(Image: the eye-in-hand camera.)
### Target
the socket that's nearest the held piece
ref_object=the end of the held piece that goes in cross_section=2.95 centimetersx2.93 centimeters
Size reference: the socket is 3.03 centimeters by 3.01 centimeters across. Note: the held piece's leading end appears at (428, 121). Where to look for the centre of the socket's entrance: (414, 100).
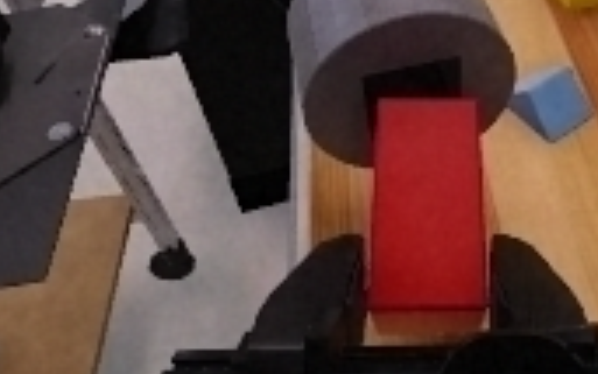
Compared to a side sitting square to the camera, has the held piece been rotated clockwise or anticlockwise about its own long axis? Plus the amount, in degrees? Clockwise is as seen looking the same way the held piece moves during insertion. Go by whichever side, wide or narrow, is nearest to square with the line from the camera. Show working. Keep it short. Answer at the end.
Across its leading end, its midline runs from (380, 122) to (476, 121)
Square to the camera, that would run from (380, 121) to (476, 121)
So it's rolled about 0°
Answer: 0°
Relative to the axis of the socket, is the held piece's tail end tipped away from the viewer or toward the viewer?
away
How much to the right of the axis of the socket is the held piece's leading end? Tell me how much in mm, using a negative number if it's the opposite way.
1.9
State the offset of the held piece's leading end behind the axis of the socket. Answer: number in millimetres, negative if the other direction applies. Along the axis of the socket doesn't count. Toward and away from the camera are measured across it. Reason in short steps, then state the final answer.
Leading end at (428, 121), socket at (414, 100)
Gap along the axis ≈ 6.9 mm
Pushed straight in, it lands at (423, 106)
Its miss has a component of 8.1 px away from the viewer
Scale that way ≈ 2.12 px/mm
Offset = 8.1 / 2.12 = 3.8 mm
Answer: 3.8
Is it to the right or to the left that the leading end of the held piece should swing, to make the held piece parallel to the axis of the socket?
left
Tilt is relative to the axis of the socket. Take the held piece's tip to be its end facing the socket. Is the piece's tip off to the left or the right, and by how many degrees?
The right, 17°
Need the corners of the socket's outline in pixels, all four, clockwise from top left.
(361, 76), (461, 55), (460, 121), (371, 142)
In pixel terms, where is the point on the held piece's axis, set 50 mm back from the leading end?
(428, 284)
